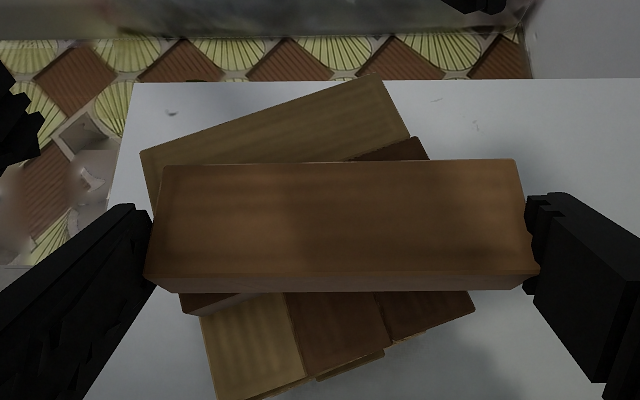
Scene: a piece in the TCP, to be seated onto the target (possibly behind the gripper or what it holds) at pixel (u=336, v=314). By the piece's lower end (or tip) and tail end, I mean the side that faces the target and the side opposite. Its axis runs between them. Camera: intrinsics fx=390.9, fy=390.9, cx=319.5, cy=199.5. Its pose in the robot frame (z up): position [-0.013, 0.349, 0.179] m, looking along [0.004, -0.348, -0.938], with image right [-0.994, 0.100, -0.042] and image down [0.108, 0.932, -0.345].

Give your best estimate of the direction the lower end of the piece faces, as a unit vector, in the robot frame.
[0.01, 0.09, -1.00]
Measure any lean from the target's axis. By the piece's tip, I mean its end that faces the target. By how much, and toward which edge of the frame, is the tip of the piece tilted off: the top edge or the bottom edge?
5° toward the bottom edge
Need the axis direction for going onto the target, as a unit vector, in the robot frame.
[0.00, 0.00, -1.00]
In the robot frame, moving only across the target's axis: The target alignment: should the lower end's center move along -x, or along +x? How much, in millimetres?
+x, 1.9 mm
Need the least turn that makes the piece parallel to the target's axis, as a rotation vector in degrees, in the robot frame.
[-5, 1, 0]
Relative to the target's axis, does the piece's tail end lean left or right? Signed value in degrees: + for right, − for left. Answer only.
0
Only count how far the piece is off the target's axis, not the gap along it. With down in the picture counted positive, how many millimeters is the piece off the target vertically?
-13.5 mm
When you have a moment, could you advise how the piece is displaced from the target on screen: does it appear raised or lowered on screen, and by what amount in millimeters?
Raised, 13.5 mm
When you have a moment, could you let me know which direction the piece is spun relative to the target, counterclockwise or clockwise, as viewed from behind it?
Clockwise
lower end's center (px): [337, 238]
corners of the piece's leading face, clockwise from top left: [186, 193], [490, 188], [512, 290], [170, 294]
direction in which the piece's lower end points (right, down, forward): [0.04, 0.43, 0.90]
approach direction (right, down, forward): [0.04, 0.35, 0.94]
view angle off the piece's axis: 20°
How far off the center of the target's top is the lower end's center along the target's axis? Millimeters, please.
Hard to tell from nearly end-on: about 17 to 28 mm. A look from the side would settle it.
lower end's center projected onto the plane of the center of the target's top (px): [337, 260]
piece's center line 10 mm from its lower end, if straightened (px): [337, 225]
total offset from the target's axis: 13.5 mm
